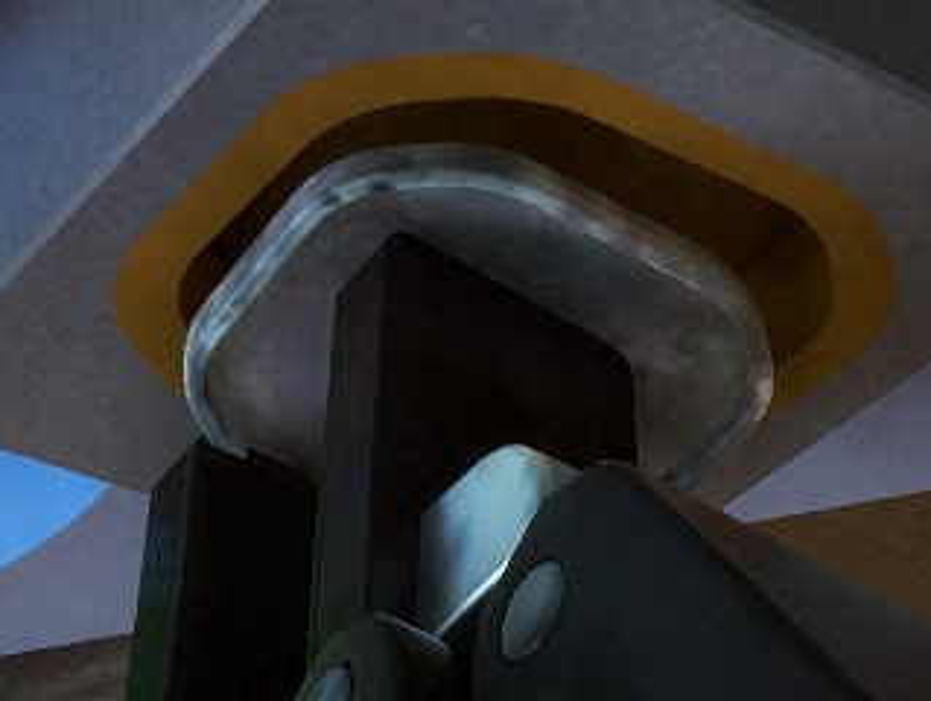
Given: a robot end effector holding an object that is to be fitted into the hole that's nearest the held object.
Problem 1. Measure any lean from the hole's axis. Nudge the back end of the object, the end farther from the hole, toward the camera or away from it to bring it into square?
Away from it
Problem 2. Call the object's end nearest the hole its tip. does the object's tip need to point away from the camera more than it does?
no
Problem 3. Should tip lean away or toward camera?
toward
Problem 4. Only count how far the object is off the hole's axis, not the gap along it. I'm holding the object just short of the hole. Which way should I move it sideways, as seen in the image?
Right.
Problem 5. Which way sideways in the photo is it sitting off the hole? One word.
left
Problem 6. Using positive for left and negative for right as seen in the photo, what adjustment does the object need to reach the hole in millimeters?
-3 mm
